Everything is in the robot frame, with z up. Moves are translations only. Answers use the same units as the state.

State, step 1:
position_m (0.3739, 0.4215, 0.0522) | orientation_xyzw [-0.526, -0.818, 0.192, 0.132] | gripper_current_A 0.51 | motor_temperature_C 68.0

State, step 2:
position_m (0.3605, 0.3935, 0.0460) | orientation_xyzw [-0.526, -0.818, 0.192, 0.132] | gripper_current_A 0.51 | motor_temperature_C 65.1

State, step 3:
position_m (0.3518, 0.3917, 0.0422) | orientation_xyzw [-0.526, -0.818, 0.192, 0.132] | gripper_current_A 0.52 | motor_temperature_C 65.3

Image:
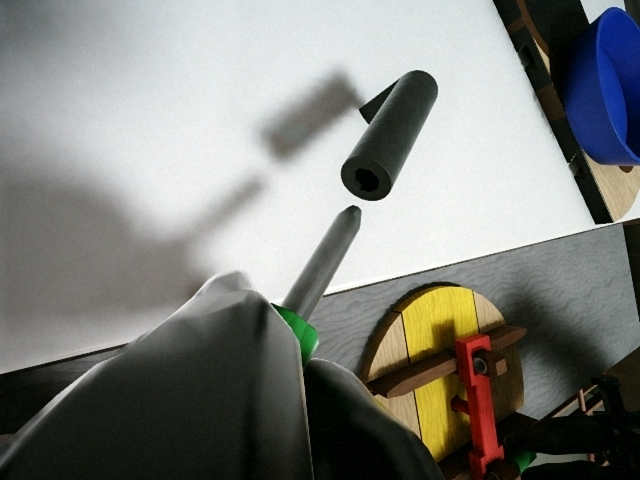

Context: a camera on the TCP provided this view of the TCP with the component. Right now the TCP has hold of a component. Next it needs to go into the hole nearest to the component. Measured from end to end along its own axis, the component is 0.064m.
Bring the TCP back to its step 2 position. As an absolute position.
(0.3605, 0.3935, 0.0460)
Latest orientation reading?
[-0.526, -0.818, 0.192, 0.132]
